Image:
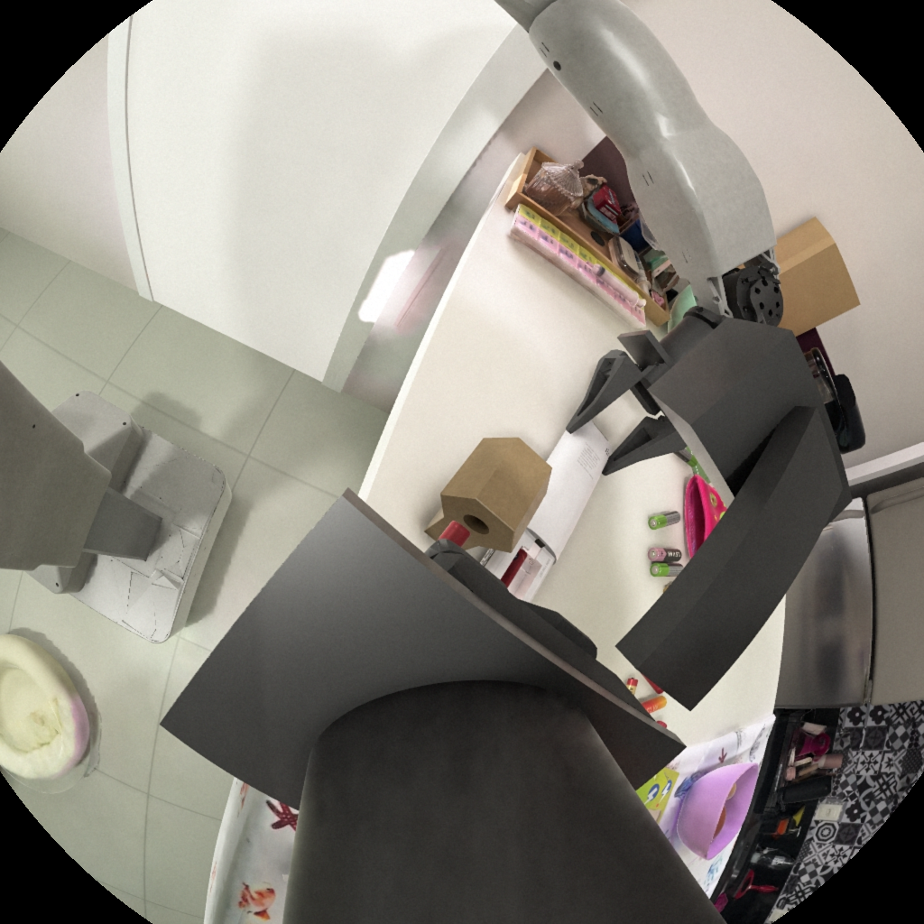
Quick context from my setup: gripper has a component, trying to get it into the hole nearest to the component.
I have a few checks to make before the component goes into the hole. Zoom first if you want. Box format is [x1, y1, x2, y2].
[410, 440, 530, 560]
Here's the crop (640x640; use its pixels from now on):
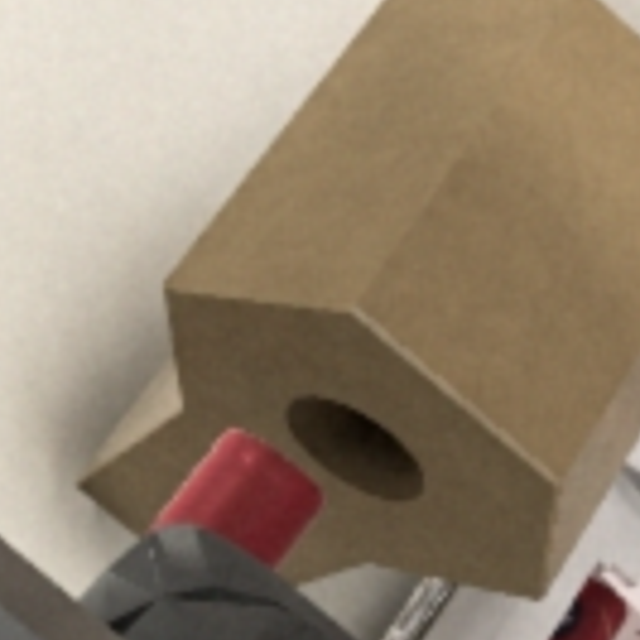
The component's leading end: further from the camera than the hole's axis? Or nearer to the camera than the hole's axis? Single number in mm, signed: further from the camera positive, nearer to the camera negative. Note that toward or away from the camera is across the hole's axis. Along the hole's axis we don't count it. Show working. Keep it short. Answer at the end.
Leading end at (281, 461), hole at (354, 450)
Gap along the axis ≈ 15.5 mm
Pushed straight in, it lands at (377, 324)
Its miss has a component of 116.4 px nearer to the camera
Scale that way ≈ 4.92 px/mm
Offset = 116.4 / 4.92 = 23.7 mm
Answer: -23.7
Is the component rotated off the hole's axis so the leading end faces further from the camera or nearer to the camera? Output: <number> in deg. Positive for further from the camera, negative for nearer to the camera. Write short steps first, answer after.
If it were straight, the component would be seen about 67° from end-on
It's seen about 80° from end-on
Its rear end leans 80 - 67 = 13° further from the camera, so its leading end points nearer to the camera
Answer: -13
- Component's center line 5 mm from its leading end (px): (244, 509)
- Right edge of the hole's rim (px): (421, 496)
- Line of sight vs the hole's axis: 65 deg
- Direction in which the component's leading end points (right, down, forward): [0.60, -0.74, 0.30]
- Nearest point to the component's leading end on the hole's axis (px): (268, 575)
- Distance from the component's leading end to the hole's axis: 24.1 mm
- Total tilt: 13 deg
